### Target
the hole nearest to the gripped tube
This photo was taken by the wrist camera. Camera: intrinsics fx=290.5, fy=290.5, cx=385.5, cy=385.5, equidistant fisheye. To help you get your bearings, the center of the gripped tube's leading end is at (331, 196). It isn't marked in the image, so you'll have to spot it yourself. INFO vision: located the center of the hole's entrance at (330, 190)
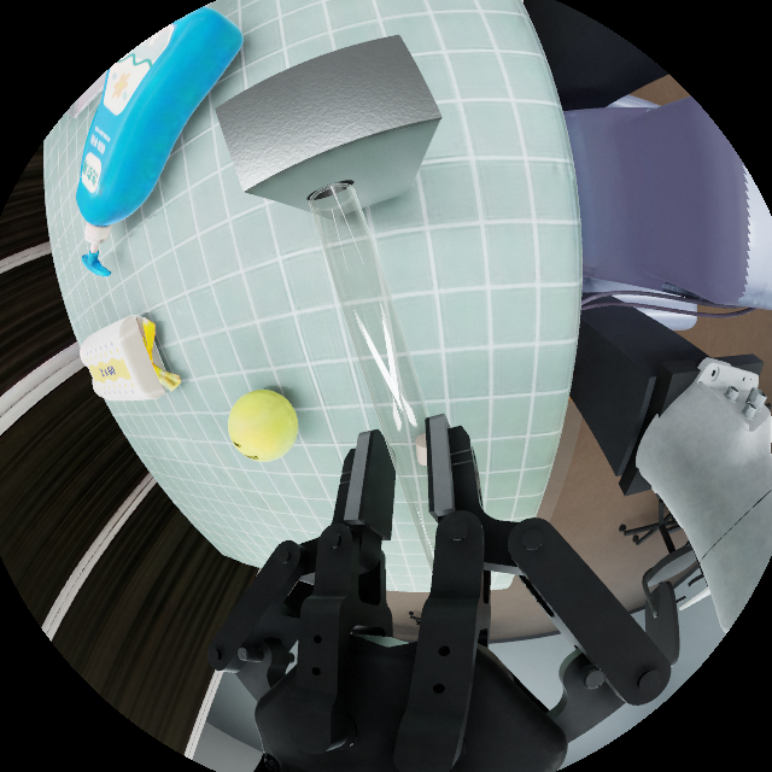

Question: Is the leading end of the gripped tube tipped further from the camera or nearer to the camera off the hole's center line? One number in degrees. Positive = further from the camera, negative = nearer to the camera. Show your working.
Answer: If it were straight, the gripped tube would be seen about 78° from end-on
It's seen about 58° from end-on
Its back end leans 78 - 58 = 20° nearer to the camera, so its leading end points further from the camera
=> 20
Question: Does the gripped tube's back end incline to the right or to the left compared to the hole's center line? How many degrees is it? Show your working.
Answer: Leading end at (331, 196)
50 mm back along its center line: (368, 307)
If it were straight, that would be at (373, 305)
The difference has a component of 5.0 px to the left
At about 2.51 px/mm, that's 5.0 / 2.51 = 2.0 mm
Its back end leans asin(2.0 / 50) = 2° that way, so its leading end points to the right
=> 2° left
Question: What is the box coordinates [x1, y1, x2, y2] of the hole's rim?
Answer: [306, 180, 354, 200]
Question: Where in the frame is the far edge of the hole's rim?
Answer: (332, 195)
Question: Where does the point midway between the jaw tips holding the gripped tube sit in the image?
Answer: (409, 451)
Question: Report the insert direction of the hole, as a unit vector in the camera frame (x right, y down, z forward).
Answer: [-0.33, -0.84, -0.44]
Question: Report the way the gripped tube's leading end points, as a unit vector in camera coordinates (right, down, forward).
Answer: [-0.31, -0.94, -0.12]
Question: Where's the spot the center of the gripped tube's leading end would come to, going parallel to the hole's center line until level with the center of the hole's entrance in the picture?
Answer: (329, 189)
